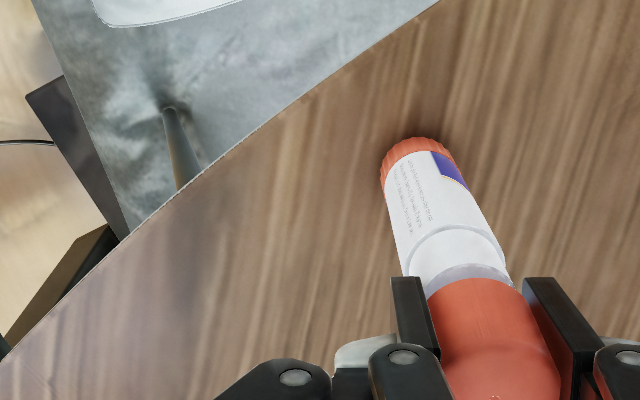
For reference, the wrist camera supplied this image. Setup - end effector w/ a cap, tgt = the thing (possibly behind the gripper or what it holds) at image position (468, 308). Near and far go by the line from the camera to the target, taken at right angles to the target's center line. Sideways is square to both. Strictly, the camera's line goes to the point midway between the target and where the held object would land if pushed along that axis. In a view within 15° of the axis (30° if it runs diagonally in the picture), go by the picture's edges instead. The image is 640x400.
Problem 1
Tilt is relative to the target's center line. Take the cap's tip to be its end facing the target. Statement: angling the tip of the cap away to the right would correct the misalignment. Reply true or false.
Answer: false

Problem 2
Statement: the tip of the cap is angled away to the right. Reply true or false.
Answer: true

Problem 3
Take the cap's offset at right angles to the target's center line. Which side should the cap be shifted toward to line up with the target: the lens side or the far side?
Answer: the lens side

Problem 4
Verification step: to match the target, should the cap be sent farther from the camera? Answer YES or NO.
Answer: NO

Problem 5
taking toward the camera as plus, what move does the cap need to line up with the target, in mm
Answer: +2.8 mm
